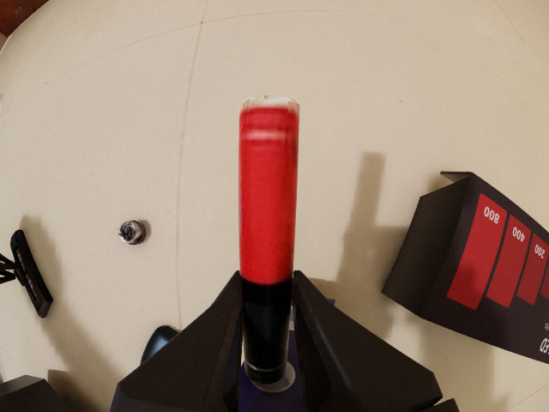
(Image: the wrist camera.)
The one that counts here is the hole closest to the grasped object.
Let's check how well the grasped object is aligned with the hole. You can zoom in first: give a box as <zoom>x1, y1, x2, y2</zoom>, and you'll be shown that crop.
<zoom>170, 240, 340, 410</zoom>
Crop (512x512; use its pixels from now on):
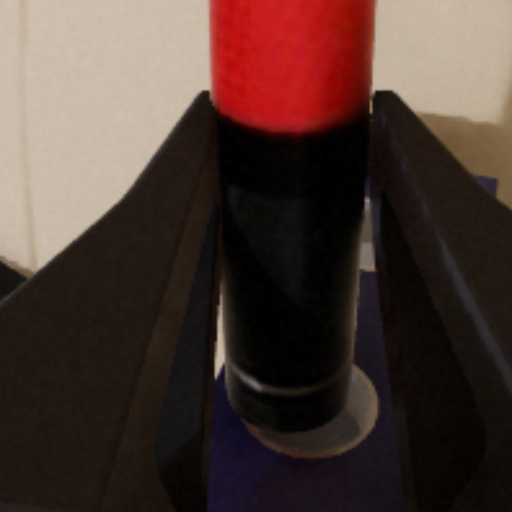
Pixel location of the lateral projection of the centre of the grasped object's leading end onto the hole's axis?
[309, 393]
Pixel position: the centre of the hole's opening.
[308, 401]
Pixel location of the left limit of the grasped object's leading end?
[228, 386]
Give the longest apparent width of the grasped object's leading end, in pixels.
120
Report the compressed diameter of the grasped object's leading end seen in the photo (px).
86
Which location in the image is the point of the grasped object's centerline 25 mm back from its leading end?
[288, 300]
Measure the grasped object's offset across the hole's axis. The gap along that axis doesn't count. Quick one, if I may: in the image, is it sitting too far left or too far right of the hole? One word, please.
left
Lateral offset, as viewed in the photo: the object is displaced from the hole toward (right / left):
Left
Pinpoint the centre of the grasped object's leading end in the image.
[288, 392]
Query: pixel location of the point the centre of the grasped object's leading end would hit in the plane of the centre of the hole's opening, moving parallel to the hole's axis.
[287, 400]
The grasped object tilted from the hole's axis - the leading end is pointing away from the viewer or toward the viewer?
Toward
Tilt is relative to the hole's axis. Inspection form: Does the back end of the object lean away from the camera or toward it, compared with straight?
The back end leans 4° away from the camera.
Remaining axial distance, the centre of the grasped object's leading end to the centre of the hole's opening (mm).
2.8 mm
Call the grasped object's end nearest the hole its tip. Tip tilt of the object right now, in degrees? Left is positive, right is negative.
-4°
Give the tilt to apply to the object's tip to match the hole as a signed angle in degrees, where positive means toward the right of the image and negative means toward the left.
-4°
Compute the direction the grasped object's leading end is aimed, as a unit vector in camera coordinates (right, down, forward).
[-0.02, 0.98, 0.22]
